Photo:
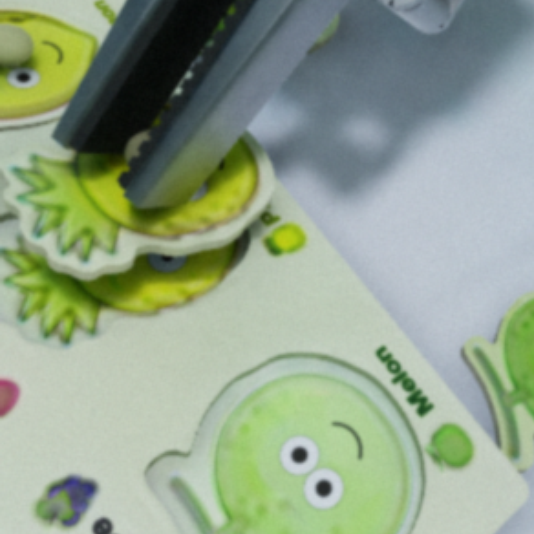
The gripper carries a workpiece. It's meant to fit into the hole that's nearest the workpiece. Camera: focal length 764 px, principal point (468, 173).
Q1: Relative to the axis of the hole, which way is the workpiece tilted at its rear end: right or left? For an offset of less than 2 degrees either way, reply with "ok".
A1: Right

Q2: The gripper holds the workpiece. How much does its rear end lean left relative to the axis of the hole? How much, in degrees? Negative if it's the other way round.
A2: -4

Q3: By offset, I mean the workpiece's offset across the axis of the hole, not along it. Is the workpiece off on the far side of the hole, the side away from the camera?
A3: Yes

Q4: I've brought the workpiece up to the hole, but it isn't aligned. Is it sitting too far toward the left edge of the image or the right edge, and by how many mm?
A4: The right edge, 6.3 mm

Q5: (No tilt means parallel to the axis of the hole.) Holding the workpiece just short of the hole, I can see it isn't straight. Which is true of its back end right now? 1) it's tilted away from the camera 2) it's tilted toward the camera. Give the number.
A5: 1

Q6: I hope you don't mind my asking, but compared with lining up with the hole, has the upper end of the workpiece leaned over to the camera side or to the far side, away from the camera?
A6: Far side
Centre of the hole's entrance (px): (120, 238)
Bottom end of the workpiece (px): (146, 184)
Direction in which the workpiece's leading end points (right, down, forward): [-0.37, 0.66, 0.66]
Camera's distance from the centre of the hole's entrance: 21.5 cm
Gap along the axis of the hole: 14.3 mm
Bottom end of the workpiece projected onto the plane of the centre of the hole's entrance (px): (146, 217)
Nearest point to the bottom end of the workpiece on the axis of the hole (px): (119, 206)
